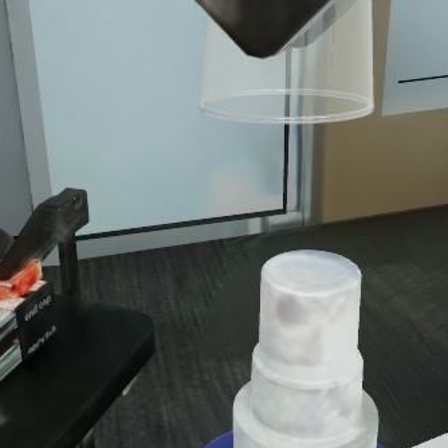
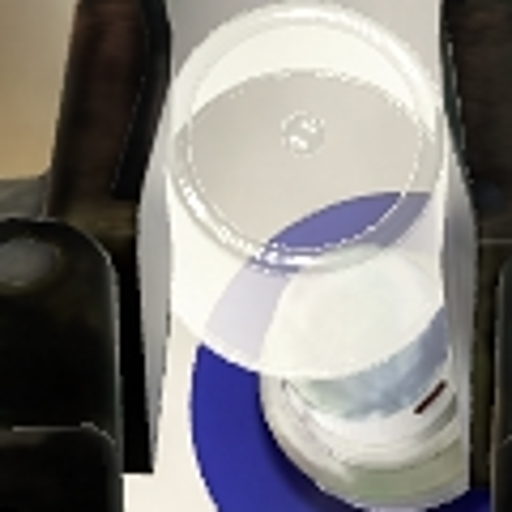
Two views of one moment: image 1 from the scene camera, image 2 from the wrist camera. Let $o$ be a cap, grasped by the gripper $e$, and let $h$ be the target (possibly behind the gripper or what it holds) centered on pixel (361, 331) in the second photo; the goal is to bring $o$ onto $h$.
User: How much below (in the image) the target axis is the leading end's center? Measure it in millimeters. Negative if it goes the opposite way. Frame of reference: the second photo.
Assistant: -5.1
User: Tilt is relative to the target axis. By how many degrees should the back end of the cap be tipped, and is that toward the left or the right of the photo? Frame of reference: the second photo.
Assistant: 6°, toward the left.
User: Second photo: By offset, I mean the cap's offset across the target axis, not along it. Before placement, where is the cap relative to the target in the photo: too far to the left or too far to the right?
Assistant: It's too far to the left.
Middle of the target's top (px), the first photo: (311, 270)
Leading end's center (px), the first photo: (284, 107)
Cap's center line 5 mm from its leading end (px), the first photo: (286, 75)
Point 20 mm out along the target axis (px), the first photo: (316, 162)
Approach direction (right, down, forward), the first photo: [0.06, 0.88, 0.47]
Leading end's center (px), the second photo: (304, 221)
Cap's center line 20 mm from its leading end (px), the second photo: (303, 171)
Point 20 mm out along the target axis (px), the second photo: (342, 297)
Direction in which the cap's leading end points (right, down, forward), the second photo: [0.08, 0.29, 0.96]
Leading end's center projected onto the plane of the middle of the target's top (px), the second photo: (336, 280)
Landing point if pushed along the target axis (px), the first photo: (280, 273)
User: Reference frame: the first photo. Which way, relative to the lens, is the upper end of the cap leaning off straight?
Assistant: Away from the lens
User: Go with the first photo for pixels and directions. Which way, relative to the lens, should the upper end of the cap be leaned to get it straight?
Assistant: Toward the lens
